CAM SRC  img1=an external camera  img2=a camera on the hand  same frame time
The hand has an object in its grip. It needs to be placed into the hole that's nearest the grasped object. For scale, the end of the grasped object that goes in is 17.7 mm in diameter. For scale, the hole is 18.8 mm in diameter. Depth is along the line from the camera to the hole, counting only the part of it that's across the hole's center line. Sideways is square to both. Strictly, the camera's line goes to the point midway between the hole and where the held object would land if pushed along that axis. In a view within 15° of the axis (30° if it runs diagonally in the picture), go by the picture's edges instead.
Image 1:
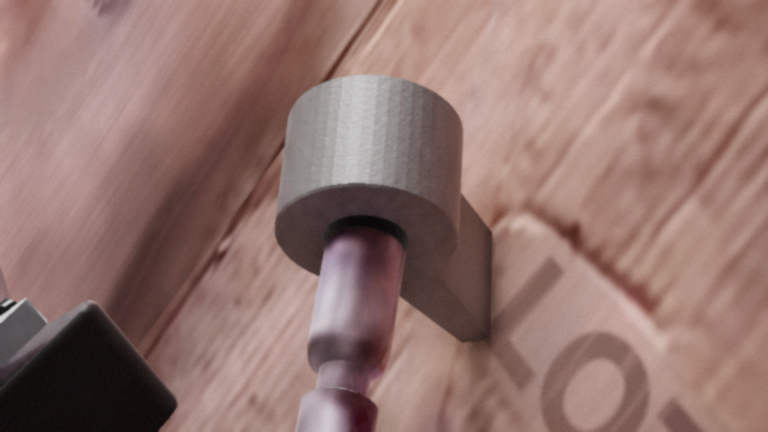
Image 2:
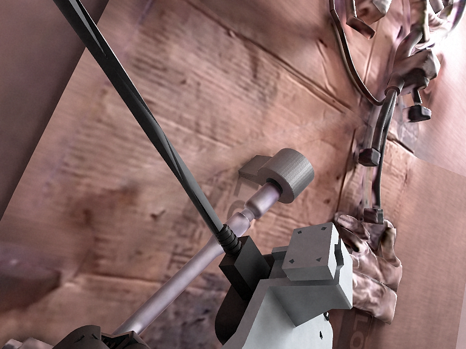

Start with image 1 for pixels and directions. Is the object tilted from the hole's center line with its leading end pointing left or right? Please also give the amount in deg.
4° right

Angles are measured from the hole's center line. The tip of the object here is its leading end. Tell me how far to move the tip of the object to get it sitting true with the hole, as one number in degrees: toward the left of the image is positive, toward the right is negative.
4°

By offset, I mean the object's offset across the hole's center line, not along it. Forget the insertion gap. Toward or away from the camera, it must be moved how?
Away from the camera

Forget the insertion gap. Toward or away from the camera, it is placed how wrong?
Too much toward the camera

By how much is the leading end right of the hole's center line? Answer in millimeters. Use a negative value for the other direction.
0
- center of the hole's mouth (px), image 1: [366, 239]
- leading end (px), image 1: [365, 247]
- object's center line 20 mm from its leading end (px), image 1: [352, 325]
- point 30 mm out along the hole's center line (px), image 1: [355, 357]
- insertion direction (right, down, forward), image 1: [0.07, -0.83, 0.56]
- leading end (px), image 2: [273, 190]
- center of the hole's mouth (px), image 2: [274, 186]
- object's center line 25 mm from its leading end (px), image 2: [254, 207]
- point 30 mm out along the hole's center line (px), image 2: [251, 208]
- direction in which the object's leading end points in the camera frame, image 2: [0.70, -0.57, 0.44]
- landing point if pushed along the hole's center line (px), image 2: [275, 187]
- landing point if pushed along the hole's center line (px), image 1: [367, 234]

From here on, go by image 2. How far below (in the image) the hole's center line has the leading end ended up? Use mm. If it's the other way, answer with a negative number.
2

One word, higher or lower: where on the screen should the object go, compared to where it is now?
higher
